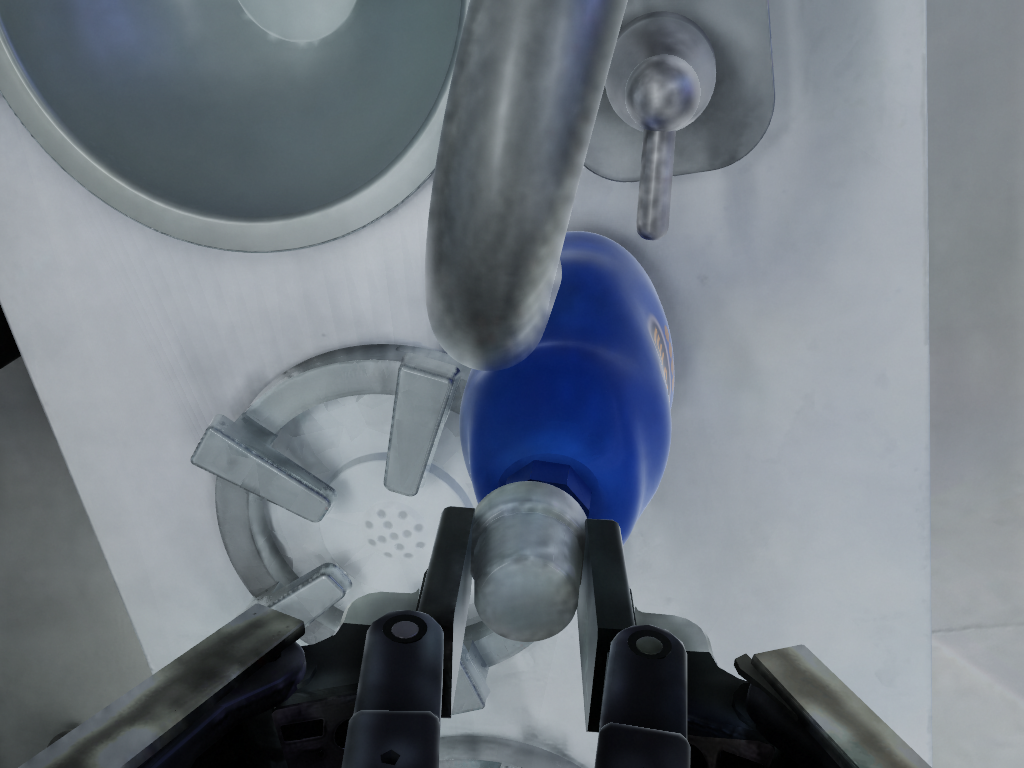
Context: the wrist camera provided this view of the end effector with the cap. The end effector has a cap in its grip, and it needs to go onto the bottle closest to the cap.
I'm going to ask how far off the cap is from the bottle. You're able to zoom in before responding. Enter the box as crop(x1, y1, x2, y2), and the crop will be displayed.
crop(430, 410, 640, 620)
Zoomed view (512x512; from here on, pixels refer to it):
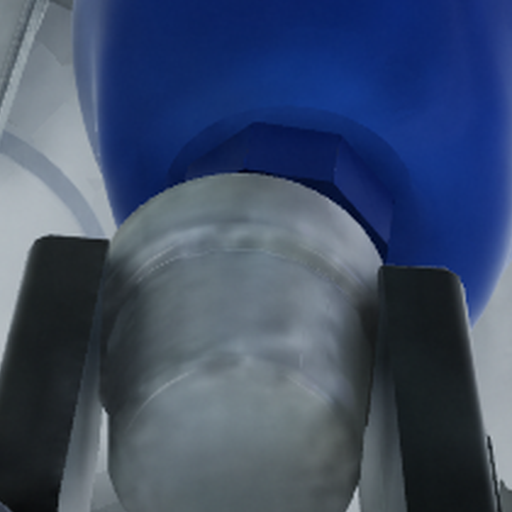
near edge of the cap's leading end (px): (269, 172)

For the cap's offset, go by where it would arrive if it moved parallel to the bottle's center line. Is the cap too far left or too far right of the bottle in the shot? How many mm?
Left, 2.2 mm

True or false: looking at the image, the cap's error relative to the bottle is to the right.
False
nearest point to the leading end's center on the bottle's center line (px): (268, 300)
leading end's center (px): (241, 298)
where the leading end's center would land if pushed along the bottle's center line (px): (249, 264)
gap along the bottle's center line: 5.3 mm

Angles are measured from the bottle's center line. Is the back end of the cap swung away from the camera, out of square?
No

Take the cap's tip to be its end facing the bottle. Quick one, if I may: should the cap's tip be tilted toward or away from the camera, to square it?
Toward
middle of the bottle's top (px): (275, 266)
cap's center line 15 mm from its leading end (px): (238, 403)
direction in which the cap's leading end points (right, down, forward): [0.03, -0.41, 0.91]

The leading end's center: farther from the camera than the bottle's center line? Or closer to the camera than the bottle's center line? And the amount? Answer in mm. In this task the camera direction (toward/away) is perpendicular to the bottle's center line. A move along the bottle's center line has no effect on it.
0.4 mm farther
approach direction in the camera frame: [0.15, -0.41, 0.90]

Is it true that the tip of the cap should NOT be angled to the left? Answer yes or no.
yes
